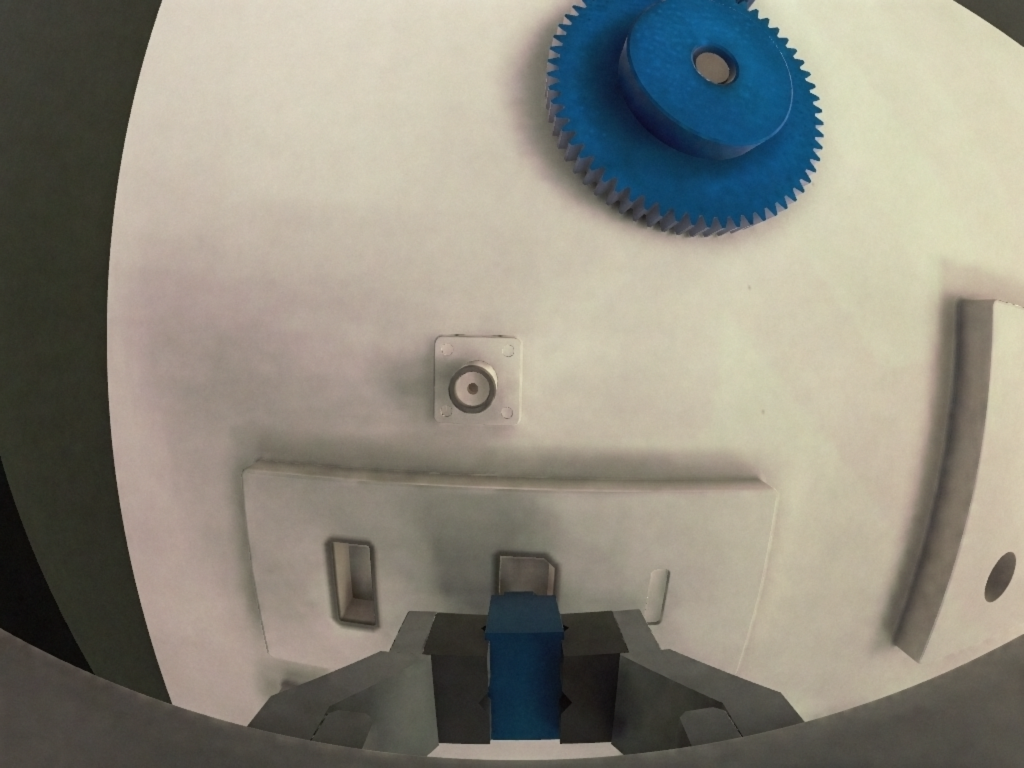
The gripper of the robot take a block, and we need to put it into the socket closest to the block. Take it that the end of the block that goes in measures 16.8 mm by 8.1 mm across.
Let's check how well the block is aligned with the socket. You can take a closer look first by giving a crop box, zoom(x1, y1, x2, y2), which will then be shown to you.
zoom(400, 468, 700, 768)
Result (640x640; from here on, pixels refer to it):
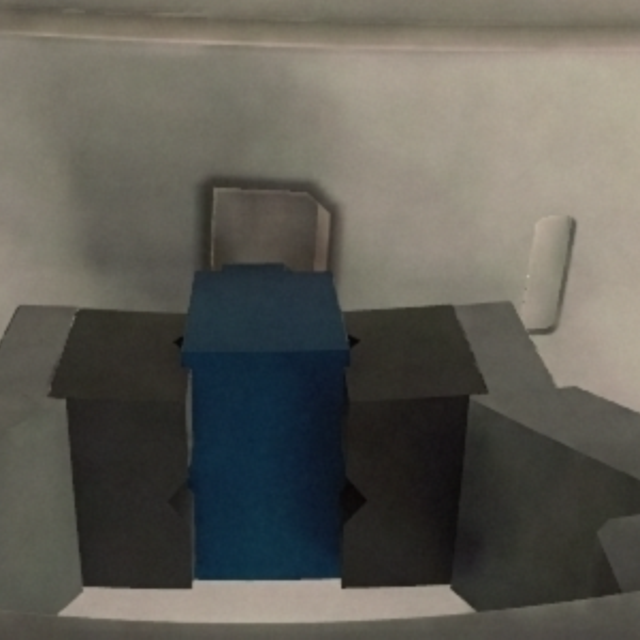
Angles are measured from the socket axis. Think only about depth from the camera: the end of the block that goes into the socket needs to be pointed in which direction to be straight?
Toward the camera
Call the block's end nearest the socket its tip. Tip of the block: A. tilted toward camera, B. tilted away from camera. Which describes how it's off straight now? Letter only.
B
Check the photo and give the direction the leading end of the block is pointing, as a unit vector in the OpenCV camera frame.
[0.01, 0.07, 1.00]
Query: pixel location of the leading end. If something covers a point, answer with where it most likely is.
(264, 341)
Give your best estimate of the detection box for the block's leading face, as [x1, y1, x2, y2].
[222, 262, 306, 415]
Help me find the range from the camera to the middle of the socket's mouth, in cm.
10.8 cm
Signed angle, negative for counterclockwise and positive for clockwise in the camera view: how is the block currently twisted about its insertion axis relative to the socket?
-3.0°
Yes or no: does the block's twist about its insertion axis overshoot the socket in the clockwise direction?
No
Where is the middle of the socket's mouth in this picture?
(268, 279)
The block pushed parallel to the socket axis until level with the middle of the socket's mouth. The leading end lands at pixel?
(264, 316)
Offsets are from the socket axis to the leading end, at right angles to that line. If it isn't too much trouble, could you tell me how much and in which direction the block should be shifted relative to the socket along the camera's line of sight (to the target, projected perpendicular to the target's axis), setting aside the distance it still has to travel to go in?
4 mm toward the camera
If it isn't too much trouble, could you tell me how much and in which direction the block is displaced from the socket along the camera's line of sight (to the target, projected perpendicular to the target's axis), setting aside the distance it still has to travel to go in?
4 mm away from the camera
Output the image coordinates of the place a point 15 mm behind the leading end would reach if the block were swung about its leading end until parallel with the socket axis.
(267, 436)
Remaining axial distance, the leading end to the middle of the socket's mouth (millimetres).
5 mm
